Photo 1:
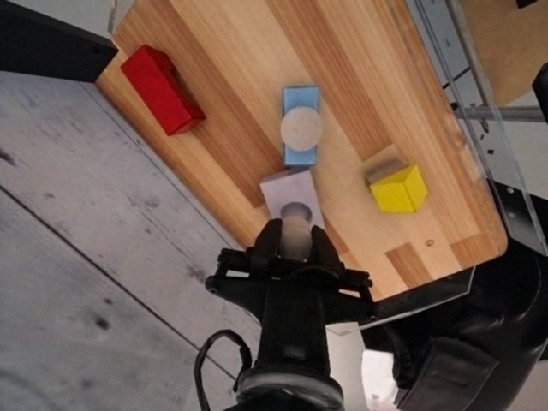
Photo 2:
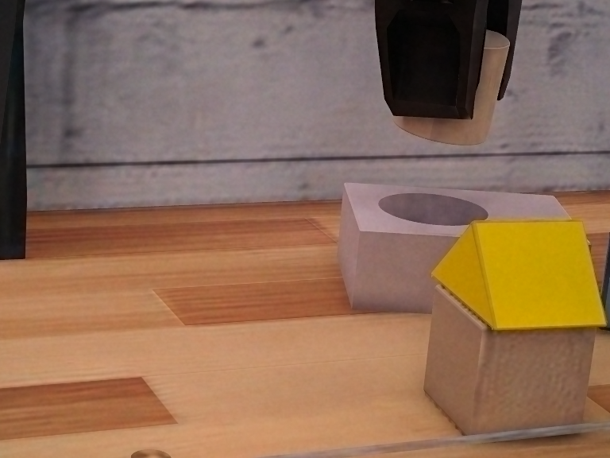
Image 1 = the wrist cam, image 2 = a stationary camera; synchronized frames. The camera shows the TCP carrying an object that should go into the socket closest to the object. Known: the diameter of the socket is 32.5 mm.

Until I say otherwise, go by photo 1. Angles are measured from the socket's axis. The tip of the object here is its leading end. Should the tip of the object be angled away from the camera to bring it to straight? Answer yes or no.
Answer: no

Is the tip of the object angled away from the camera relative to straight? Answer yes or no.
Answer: yes

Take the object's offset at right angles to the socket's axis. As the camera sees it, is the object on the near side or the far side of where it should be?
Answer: the far side

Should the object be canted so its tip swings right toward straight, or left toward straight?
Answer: Right

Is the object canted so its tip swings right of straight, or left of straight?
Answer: Left

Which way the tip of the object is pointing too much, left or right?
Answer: It points too much to the left.
